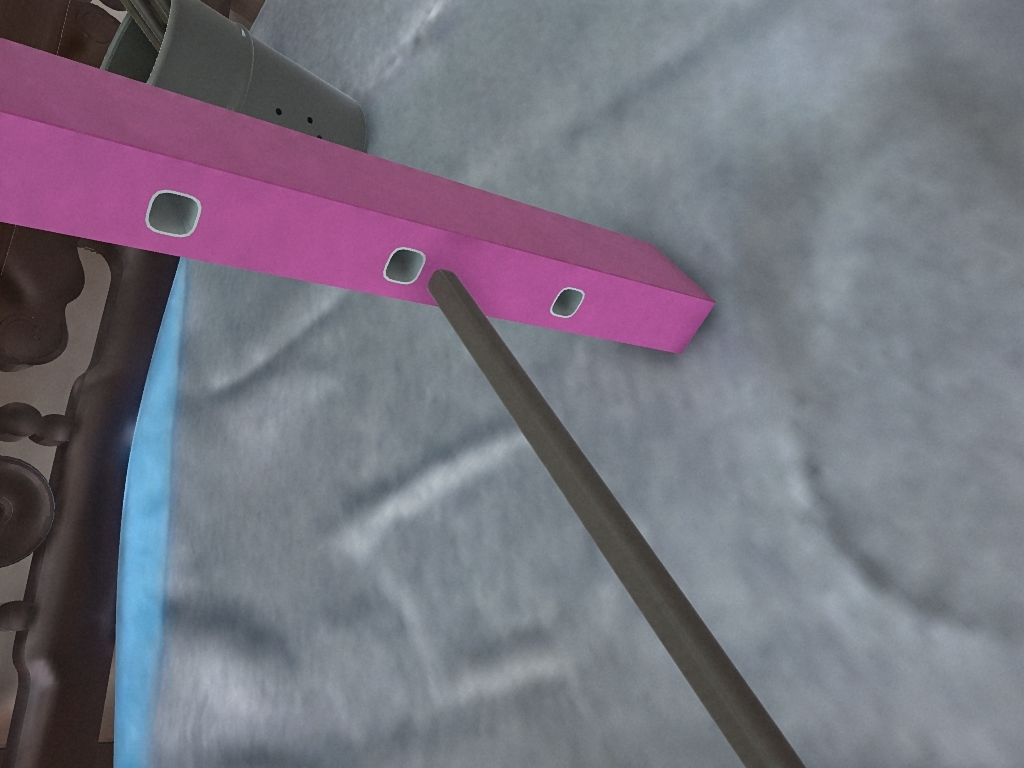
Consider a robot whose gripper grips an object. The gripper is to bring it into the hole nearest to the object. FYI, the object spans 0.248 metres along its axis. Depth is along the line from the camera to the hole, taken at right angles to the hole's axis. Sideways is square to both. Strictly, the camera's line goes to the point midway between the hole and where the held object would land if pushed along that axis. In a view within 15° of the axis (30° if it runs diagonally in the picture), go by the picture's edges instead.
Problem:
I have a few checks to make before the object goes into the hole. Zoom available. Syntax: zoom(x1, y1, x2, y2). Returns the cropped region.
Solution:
zoom(370, 210, 520, 360)
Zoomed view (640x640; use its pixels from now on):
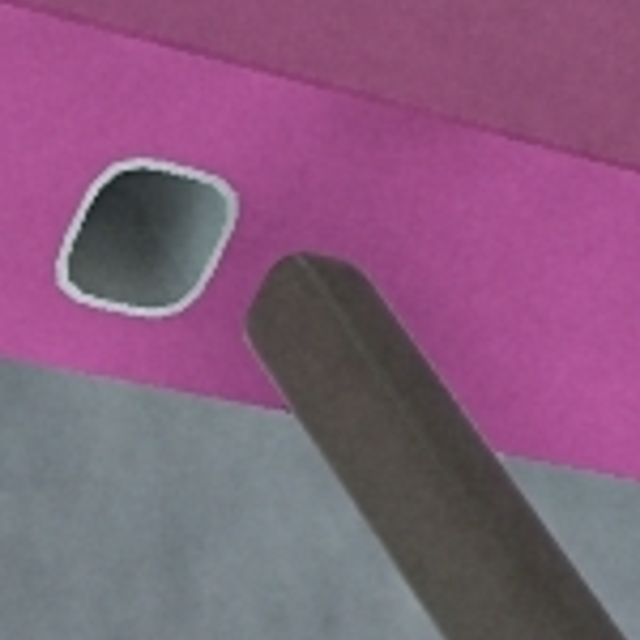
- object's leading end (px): (300, 298)
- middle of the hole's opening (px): (147, 239)
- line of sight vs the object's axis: 41°
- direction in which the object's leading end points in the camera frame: [-0.44, -0.63, 0.64]
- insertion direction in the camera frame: [-0.44, -0.62, 0.65]
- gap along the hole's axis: 8 mm
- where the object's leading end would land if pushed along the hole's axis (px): (237, 209)
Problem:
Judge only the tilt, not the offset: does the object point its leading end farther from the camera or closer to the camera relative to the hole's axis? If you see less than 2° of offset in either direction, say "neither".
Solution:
neither
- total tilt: 1°
